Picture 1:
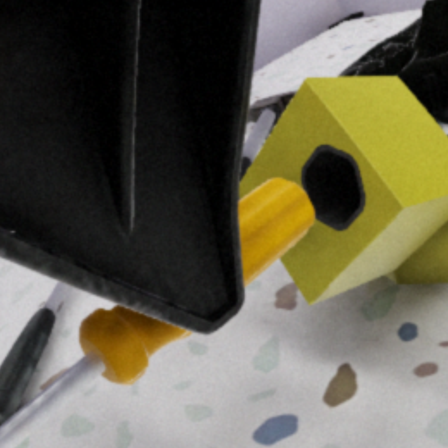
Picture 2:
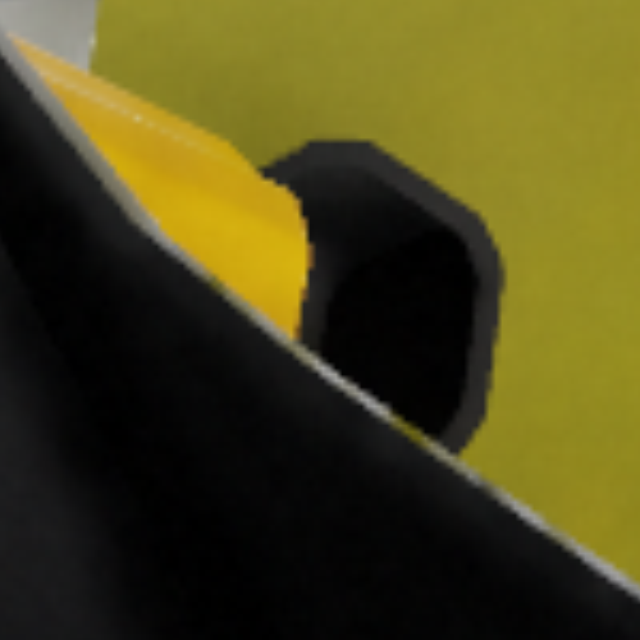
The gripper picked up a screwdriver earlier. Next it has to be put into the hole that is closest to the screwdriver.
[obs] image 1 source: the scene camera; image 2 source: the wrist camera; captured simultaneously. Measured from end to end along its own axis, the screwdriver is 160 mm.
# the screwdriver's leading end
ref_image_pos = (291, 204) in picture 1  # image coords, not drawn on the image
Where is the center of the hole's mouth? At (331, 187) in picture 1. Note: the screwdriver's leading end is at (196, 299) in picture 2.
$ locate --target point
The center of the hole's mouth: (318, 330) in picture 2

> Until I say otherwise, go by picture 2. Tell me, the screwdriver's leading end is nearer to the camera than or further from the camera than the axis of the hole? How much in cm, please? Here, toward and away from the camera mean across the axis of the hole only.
further, 0.21 cm
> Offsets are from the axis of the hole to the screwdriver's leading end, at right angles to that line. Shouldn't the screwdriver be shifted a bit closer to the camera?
Yes
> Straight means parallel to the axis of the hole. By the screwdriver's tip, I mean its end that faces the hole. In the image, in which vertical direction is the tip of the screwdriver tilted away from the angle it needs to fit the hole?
Down
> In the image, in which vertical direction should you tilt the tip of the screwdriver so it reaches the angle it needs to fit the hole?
Up
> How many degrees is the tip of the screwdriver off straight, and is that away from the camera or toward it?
17.7°, toward the camera
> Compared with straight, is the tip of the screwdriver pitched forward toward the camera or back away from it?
The tip is pitched forward toward the camera.
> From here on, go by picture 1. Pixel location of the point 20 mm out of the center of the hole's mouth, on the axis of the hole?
(281, 199)
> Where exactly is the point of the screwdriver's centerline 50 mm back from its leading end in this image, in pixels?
(158, 311)
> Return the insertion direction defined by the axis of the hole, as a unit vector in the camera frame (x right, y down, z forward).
[0.75, -0.28, 0.59]
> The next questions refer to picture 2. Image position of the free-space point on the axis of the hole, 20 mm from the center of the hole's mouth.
(215, 303)
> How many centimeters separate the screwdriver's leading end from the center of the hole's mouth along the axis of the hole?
1.77 cm
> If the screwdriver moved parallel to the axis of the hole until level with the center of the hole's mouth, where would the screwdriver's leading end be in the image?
(290, 323)
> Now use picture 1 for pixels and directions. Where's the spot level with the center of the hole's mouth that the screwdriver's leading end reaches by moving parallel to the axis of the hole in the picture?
(335, 193)
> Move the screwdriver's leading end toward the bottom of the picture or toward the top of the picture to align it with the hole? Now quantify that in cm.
up, 0.19 cm
